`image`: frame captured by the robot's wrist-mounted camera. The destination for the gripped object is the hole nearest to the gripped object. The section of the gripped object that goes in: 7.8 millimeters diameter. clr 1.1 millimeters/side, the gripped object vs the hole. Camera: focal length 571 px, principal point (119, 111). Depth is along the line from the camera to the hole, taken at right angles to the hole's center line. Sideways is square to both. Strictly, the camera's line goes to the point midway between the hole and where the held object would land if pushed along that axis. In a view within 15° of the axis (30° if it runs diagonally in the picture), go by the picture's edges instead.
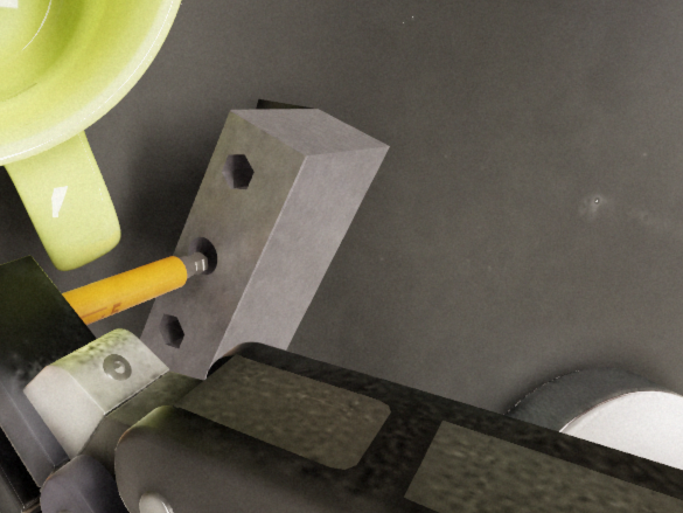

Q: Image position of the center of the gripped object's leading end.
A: (202, 261)
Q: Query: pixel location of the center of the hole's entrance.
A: (202, 255)
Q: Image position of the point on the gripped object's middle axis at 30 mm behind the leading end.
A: (122, 291)
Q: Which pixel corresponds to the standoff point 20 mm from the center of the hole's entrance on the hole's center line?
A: (150, 270)
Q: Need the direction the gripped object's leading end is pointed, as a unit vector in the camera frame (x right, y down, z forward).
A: [0.72, -0.05, 0.70]
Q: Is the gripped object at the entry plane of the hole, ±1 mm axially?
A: yes
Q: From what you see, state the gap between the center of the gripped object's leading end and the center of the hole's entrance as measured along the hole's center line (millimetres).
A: 0 mm
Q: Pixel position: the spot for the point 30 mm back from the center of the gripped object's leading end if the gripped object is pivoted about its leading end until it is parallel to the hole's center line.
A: (119, 285)
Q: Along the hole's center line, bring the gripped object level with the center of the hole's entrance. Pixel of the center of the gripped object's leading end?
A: (203, 260)
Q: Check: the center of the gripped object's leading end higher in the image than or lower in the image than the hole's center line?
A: lower
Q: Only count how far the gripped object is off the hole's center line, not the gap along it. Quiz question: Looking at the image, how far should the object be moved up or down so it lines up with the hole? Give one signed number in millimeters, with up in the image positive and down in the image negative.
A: +1 mm
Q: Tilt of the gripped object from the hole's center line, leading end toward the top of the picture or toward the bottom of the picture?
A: up
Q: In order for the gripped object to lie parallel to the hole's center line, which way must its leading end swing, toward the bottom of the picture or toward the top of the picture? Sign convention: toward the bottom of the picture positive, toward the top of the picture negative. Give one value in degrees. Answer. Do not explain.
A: 3.0
